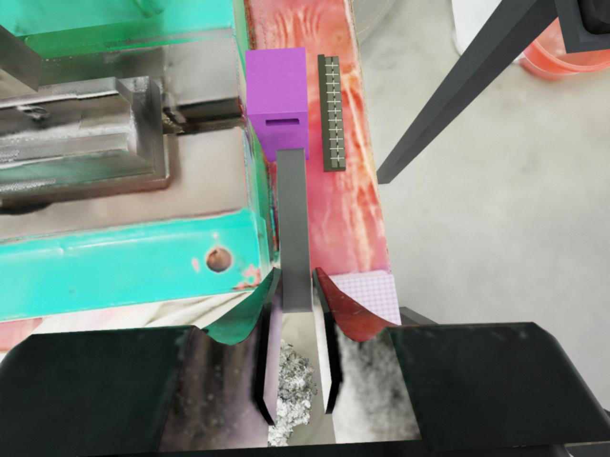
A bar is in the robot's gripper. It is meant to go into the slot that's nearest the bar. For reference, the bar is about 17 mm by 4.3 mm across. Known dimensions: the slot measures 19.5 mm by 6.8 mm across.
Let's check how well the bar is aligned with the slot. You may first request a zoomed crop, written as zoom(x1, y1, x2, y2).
zoom(220, 100, 410, 290)
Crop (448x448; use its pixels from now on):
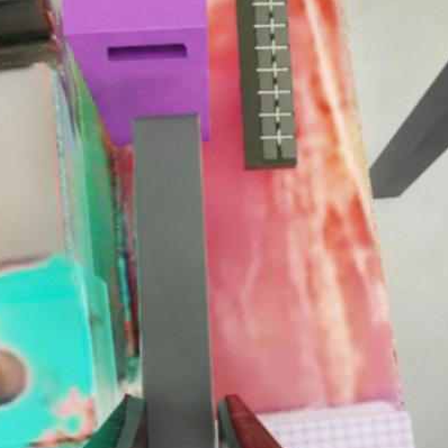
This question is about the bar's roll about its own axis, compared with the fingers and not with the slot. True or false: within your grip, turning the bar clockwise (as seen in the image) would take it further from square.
False
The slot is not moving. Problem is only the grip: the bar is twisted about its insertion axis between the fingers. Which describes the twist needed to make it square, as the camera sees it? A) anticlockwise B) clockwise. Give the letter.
B
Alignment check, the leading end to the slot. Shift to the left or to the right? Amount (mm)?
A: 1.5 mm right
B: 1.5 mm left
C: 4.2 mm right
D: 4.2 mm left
D
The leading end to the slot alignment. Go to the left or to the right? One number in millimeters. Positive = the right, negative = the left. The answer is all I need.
-4.2
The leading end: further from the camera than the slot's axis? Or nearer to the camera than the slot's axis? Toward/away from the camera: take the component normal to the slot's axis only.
further
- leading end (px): x=165, y=115
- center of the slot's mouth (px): x=146, y=52
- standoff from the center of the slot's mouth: 12.4 mm
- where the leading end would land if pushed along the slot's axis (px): x=164, y=68
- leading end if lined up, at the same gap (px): x=148, y=102
